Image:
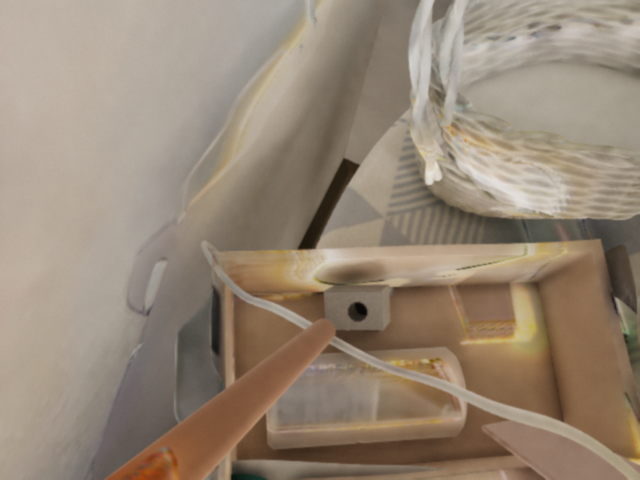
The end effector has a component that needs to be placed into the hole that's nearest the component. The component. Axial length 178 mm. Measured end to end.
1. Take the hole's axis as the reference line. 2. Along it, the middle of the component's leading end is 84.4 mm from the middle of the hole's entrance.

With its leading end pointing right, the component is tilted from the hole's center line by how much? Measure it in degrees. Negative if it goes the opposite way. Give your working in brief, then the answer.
Leading end at [323, 330]
50 mm back along its center line: [293, 358]
If it were straight, that would be at [277, 368]
The difference has a component of 15.9 px right
At about 3.22 px/mm, that's 15.9 / 3.22 = 4.9 mm
Its tail end leans asin(4.9 / 50) = 6° that way, so its leading end points left
So: -6
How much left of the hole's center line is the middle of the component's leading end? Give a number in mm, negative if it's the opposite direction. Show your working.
Leading end at [323, 330], hole at [357, 311]
Gap along the axis ≈ 84.4 mm
Pushed straight in, it lands at [367, 295]
Its miss has a component of 10.0 px right
Scale that way ≈ 1.85 px/mm
Offset = 10.0 / 1.85 = 5.4 mm
So: -5.4
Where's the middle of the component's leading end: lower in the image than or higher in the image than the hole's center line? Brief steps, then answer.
Leading end at [323, 330], hole at [357, 311]
Gap along the axis ≈ 84.4 mm
Pushed straight in, it lands at [367, 295]
Its miss has a component of 16.6 px up in the image
Scale that way ≈ 1.86 px/mm
Offset = 16.6 / 1.86 = 8.9 mm
So: higher
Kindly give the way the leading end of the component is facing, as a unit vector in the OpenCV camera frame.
[0.18, 0.00, 0.98]
